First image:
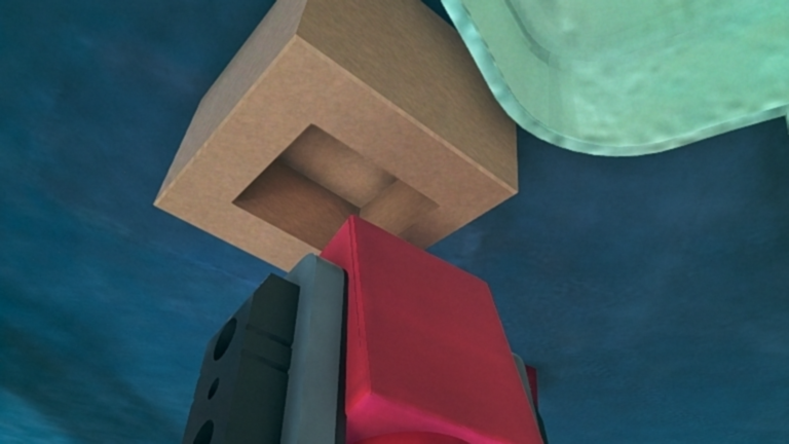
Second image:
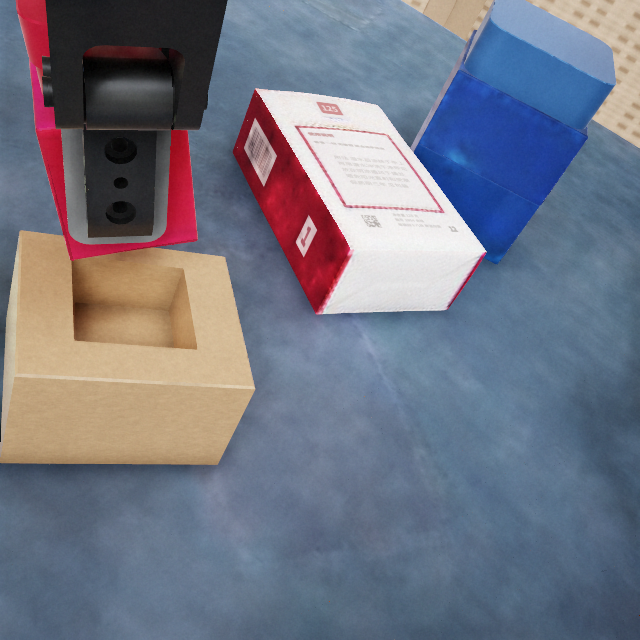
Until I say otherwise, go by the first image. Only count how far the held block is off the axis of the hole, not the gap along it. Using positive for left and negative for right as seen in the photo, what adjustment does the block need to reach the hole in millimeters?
+11.7 mm
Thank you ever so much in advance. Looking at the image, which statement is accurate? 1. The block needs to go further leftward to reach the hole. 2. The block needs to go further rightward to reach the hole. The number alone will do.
1
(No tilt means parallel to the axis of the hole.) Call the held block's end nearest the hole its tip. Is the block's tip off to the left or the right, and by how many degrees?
The left, 9.7°
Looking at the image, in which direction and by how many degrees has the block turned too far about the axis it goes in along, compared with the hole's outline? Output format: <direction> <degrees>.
counterclockwise 3.3
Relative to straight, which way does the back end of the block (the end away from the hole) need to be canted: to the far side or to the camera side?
Far side
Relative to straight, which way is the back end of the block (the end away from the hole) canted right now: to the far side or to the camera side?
Camera side
